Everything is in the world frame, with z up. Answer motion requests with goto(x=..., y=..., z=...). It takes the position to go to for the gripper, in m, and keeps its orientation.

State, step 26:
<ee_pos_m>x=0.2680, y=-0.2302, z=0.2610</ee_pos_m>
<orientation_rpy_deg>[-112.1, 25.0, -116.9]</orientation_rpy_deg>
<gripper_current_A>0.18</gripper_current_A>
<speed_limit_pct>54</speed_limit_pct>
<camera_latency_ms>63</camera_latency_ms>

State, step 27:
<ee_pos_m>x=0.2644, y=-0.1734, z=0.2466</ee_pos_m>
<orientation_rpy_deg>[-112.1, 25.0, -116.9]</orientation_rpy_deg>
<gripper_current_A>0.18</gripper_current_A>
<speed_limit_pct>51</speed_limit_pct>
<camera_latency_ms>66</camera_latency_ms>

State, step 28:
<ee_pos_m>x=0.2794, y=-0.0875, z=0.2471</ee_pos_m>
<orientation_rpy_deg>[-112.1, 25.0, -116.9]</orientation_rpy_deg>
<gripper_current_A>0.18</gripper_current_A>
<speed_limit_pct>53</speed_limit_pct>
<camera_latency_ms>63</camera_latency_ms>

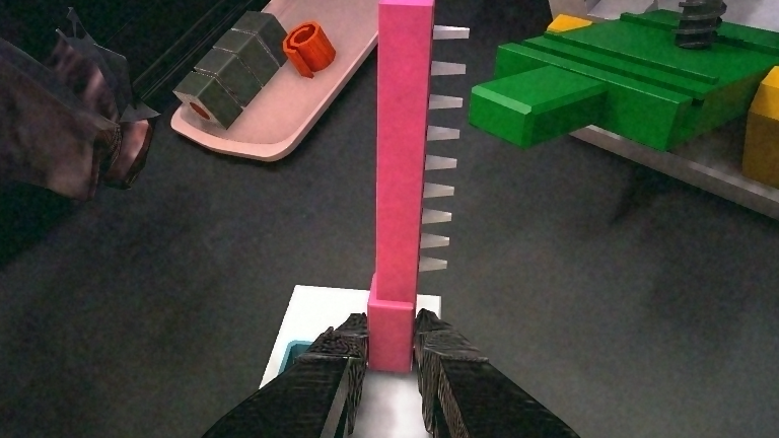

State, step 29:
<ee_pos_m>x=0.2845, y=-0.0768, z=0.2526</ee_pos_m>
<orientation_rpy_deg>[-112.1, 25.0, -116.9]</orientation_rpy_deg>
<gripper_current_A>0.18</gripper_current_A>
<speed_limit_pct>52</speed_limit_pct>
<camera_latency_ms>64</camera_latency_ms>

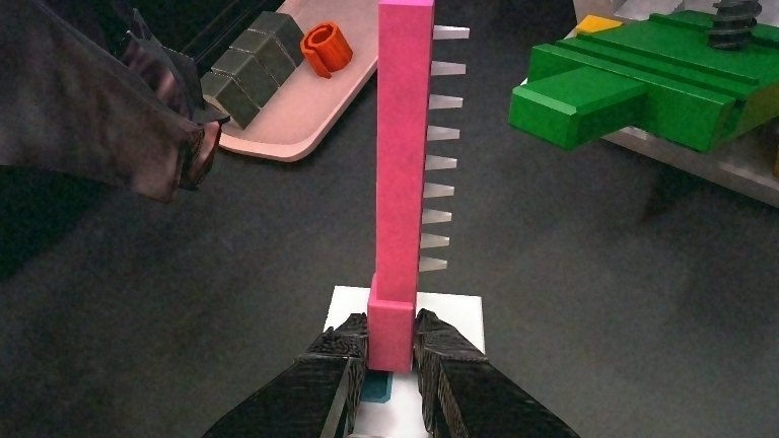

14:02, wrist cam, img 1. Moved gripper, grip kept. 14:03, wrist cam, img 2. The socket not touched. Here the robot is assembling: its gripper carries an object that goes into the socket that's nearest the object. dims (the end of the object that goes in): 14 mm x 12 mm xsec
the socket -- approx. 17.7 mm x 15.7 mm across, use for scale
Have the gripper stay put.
goto(x=0.2845, y=-0.0768, z=0.2526)
